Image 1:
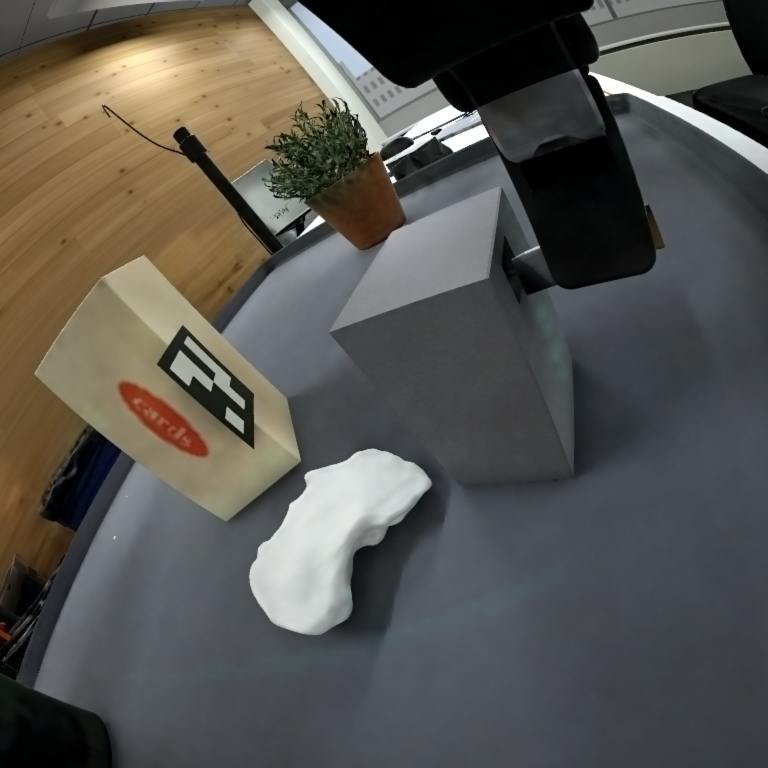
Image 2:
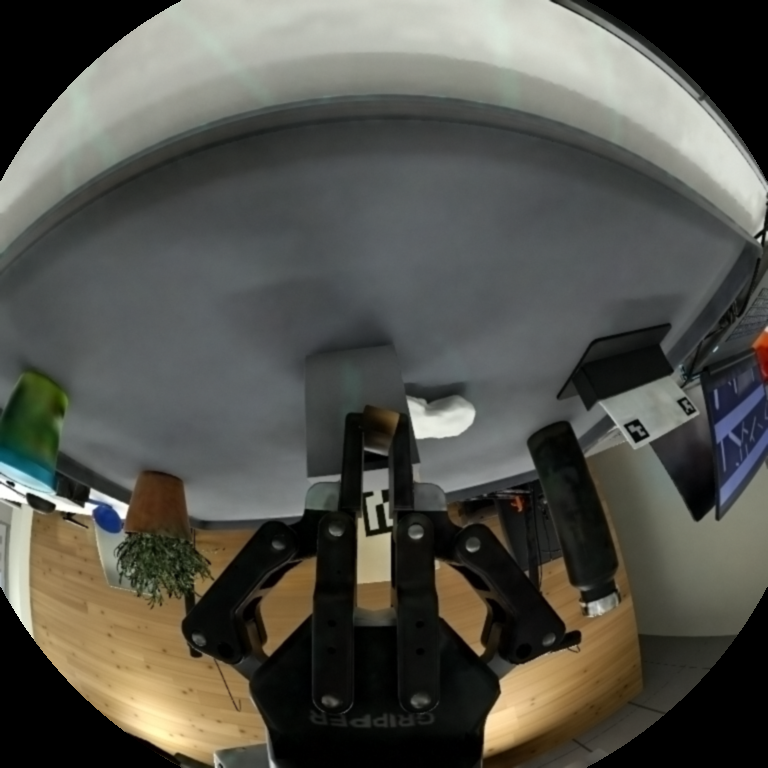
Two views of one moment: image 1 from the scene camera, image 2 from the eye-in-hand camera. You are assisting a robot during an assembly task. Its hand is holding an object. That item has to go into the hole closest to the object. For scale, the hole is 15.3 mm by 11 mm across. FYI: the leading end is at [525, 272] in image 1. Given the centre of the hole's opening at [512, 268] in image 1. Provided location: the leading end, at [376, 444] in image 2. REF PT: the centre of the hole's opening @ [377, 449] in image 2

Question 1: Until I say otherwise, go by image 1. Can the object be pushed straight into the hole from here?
Not yet. Tilt the object's tail end 5° down in the image and 5° away from the camera, pivoting on its leading end. Turn it 23° counterclockwise, as seen from its tail end. Move the object 1.8 mm up in the image. Then push it straight in.
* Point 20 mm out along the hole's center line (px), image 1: [594, 244]
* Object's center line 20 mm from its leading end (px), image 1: [605, 242]
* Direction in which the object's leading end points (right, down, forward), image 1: [-0.70, 0.22, 0.68]
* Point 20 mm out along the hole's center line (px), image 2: [375, 431]
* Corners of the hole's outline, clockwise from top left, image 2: [359, 441], [391, 436], [395, 458], [362, 463]
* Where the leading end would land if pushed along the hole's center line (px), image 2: [377, 446]
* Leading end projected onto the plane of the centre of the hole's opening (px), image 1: [515, 275]
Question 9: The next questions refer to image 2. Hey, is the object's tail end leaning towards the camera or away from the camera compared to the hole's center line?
Towards
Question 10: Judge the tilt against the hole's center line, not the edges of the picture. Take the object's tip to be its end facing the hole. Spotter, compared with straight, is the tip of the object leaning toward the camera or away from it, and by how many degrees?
Away from the camera, 7°
